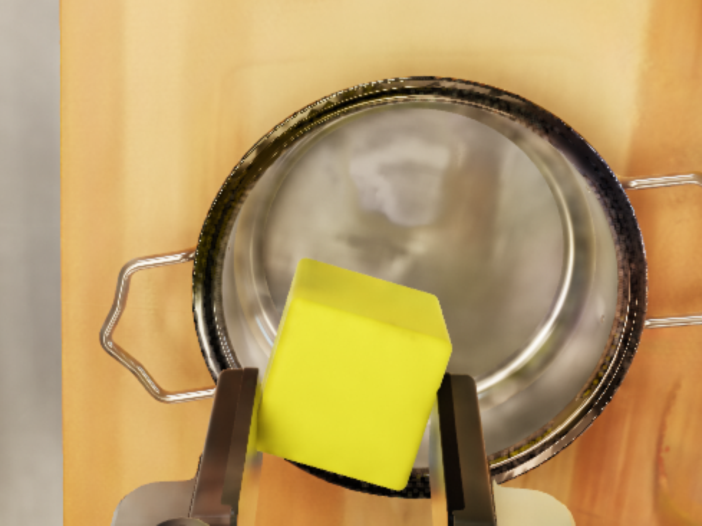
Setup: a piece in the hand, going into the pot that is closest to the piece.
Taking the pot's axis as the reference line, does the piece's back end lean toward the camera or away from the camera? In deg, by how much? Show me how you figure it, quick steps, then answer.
If it were straight, the piece would be seen about 26° from end-on
It's seen about 20° from end-on
Its back end leans 26 - 20 = 6° toward the camera, so its leading end points away from the camera
=> toward, 6 degrees
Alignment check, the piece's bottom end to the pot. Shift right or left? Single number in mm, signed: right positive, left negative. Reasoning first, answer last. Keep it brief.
Leading end at [349, 340], pot at [418, 302]
Gap along the axis ≈ 18.7 mm
Pushed straight in, it lands at [349, 303]
Its miss has a component of 69.0 px left
Scale that way ≈ 4.53 px/mm
Offset = 69.0 / 4.53 = 15.2 mm
=> 15.2
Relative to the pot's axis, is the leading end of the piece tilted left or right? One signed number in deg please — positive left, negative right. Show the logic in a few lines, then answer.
Leading end at [349, 340]
20 mm back along its center line: [349, 378]
If it were straight, that would be at [348, 389]
The difference has a component of 1.3 px right
At about 5.46 px/mm, that's 1.3 / 5.46 = 0.2 mm
Its back end leans asin(0.2 / 20) = 1° that way, so its leading end points left
=> 1
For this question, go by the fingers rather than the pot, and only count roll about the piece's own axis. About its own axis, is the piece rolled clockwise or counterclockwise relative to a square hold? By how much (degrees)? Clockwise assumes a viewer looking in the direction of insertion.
clockwise, 16 degrees
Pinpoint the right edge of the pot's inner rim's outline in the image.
[640, 286]
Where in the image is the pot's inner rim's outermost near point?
[404, 86]
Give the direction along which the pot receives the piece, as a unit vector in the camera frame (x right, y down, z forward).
[0.02, -0.28, 0.96]
